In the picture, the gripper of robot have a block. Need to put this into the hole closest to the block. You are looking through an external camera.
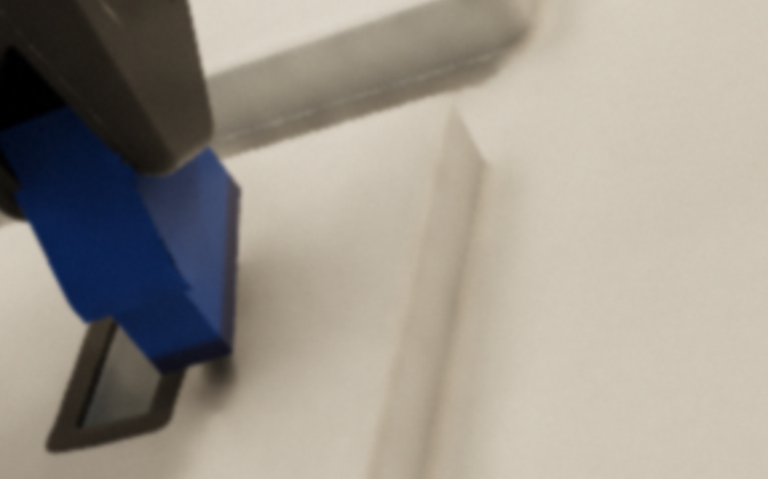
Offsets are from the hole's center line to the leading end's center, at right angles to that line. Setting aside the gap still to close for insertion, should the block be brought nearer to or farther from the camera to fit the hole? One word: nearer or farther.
farther
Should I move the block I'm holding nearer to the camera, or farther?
I should move it farther.
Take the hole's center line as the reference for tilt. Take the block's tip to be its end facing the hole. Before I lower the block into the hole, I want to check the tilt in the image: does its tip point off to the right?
Yes
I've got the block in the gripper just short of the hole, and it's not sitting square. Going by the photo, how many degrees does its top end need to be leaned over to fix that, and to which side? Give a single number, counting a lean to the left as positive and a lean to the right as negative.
-4°
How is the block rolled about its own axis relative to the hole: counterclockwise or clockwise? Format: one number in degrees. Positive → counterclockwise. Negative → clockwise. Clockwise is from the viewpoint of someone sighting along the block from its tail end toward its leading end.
6
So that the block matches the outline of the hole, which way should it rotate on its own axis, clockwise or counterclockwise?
Clockwise
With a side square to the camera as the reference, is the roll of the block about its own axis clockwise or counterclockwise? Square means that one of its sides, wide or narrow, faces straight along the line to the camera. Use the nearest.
Clockwise
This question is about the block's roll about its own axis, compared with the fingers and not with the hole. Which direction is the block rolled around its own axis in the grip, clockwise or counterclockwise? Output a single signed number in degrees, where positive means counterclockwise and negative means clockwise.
0
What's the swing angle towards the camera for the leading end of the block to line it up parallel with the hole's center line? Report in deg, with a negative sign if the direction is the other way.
9
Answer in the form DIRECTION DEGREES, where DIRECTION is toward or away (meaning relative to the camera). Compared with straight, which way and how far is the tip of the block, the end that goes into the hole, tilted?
away 9
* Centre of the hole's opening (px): (137, 343)
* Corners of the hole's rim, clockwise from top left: (126, 279), (198, 259), (149, 413), (72, 430)
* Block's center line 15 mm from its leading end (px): (113, 166)
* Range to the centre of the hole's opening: 17.6 cm
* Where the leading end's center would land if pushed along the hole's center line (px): (226, 317)
